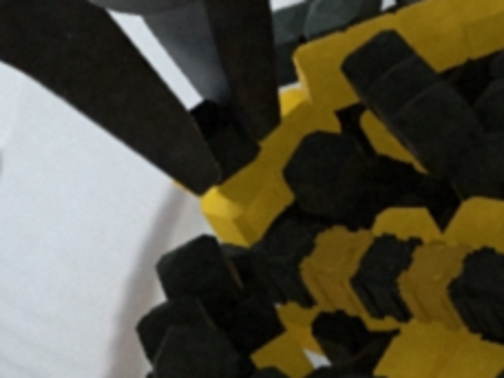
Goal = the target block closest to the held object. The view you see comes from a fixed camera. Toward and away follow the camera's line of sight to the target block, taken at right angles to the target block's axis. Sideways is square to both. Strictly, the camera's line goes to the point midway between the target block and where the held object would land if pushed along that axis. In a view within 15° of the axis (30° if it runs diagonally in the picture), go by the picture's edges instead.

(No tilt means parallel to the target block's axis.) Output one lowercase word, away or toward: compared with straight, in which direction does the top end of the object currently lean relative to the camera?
away

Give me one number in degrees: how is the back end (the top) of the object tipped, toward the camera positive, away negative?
-8°

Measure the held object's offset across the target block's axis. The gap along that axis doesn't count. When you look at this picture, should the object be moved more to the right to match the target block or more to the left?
right

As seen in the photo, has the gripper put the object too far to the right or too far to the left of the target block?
It has put it too far to the left.

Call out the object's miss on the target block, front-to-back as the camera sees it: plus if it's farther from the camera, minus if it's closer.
-2 mm

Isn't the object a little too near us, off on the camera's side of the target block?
Yes

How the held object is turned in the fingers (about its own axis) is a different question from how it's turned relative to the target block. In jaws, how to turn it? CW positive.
-13°
